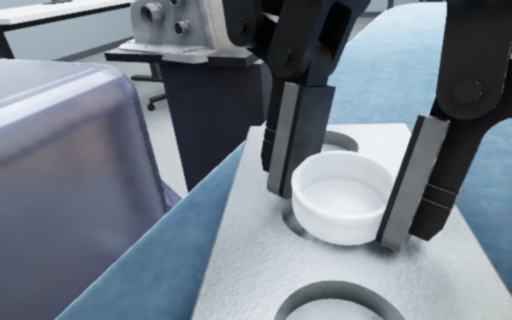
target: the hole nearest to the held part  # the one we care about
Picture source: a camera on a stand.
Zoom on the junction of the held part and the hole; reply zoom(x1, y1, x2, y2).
zoom(220, 90, 450, 320)
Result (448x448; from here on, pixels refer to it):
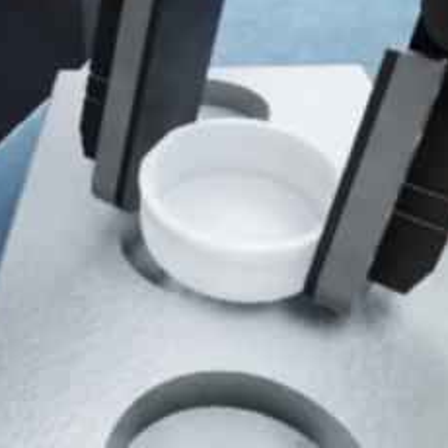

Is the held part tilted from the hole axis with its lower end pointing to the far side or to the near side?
Far side

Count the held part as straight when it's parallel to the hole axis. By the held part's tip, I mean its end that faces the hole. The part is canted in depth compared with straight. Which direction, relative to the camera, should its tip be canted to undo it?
Toward the camera

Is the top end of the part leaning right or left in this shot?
Right.

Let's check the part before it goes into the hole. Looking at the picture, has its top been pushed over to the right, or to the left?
Right

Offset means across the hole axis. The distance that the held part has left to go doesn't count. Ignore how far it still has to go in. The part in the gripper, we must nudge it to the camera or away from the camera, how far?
Away from the camera, 4 mm.

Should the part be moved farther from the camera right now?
Yes

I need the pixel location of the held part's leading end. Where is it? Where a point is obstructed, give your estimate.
[235, 235]

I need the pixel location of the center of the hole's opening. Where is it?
[211, 233]

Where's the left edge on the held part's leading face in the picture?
[144, 225]

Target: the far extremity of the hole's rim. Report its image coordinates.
[215, 180]

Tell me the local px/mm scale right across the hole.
5.7

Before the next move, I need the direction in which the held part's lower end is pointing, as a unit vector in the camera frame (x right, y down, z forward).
[0.07, 0.80, 0.59]

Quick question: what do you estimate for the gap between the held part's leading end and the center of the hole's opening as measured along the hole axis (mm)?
3 mm

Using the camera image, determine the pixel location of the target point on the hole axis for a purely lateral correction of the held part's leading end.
[212, 219]

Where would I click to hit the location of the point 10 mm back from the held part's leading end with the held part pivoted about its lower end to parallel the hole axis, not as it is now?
[238, 187]
